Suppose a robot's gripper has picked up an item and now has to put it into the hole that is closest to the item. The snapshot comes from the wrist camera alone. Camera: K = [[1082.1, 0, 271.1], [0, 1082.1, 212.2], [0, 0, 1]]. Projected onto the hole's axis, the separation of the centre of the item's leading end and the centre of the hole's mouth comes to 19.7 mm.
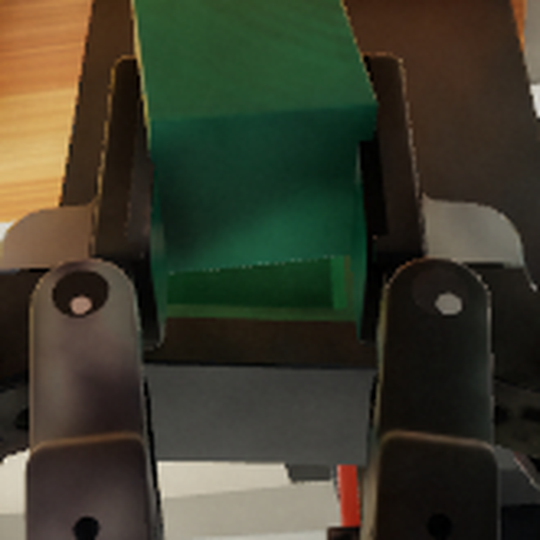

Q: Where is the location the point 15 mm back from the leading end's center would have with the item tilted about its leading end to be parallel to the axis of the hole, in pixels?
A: (248, 126)

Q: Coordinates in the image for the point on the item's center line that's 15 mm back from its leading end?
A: (246, 121)

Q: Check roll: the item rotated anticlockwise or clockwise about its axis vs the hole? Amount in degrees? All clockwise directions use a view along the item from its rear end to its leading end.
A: 9.0° anticlockwise

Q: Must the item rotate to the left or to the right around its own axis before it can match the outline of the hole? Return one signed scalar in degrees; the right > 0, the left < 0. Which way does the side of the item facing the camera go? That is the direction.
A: -9.0

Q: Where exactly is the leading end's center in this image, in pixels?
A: (244, 195)

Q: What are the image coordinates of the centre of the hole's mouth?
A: (251, 231)

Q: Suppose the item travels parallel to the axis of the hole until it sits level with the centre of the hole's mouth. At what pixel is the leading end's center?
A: (240, 272)

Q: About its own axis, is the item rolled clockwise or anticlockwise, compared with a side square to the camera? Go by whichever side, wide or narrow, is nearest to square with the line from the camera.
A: anticlockwise

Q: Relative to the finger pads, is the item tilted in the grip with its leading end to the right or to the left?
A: left

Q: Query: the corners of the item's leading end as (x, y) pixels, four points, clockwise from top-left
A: (141, 139), (319, 124), (358, 257), (157, 276)

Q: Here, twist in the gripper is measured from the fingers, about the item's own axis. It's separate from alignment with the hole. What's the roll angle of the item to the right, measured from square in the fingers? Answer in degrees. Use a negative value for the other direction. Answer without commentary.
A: 8.3

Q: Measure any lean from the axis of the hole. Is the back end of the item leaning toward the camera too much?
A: No

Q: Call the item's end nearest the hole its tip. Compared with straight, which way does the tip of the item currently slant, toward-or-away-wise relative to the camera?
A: Toward the camera

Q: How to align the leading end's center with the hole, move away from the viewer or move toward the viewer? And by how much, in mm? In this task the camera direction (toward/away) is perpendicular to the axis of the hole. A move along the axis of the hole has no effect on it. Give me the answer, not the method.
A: 8.9 mm away

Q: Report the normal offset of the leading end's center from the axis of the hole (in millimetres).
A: 9.0
